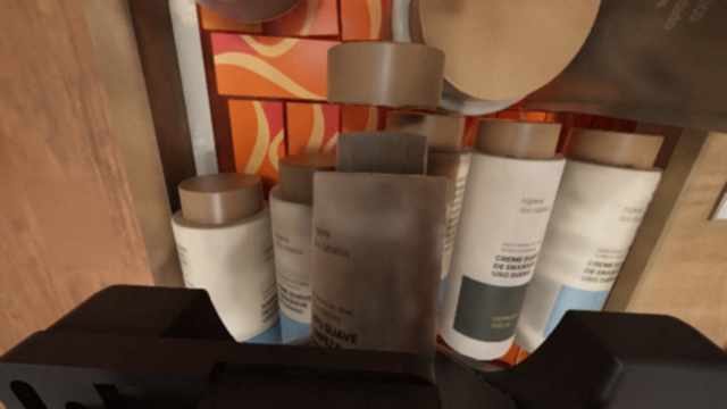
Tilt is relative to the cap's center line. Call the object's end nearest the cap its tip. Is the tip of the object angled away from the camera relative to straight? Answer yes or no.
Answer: yes
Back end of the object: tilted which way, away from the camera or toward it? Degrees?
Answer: Toward the camera, 12°
